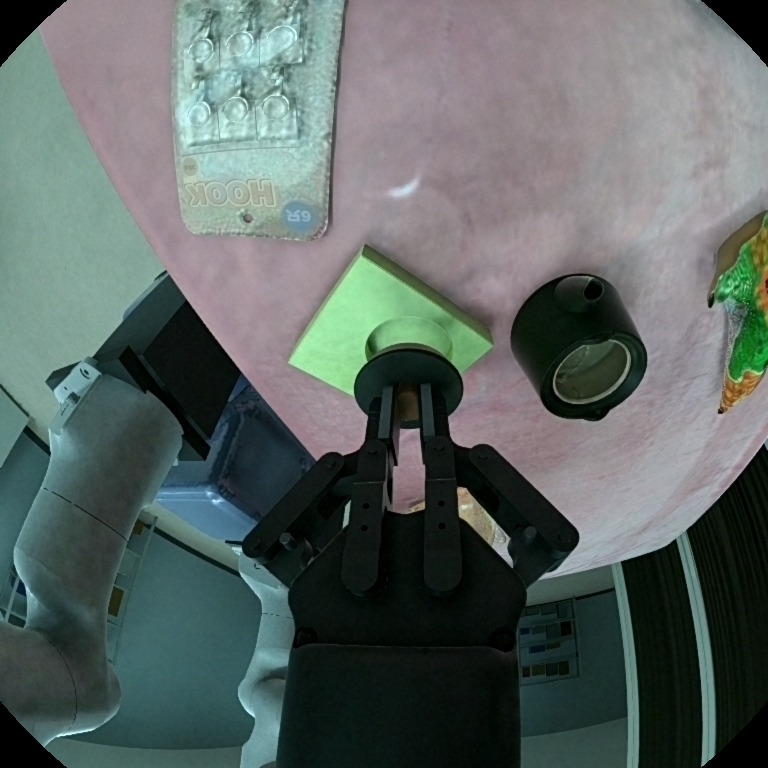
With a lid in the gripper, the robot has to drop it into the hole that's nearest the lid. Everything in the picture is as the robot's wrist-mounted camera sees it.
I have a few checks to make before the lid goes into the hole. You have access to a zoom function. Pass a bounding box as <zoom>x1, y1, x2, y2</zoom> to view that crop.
<zoom>330, 240, 530, 440</zoom>
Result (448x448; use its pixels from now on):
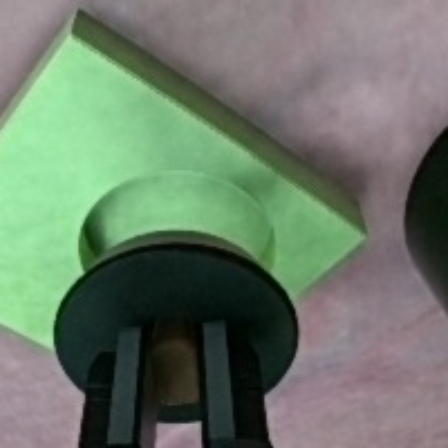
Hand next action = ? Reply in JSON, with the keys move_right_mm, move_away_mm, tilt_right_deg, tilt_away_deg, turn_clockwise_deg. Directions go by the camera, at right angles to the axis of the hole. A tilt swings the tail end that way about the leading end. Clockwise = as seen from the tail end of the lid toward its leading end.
{"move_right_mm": 0.2, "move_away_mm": 16.4, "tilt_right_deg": -1, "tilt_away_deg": 2, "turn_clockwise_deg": 0}
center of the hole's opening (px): (177, 253)
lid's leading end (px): (175, 308)
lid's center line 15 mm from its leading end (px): (176, 350)
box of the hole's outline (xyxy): [78, 170, 276, 323]
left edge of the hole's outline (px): (78, 252)
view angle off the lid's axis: 42°
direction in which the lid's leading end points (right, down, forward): [0.04, -0.68, 0.73]
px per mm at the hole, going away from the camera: 2.5
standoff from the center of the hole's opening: 42.0 mm
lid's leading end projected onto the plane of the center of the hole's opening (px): (176, 210)
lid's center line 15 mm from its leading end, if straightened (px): (175, 351)
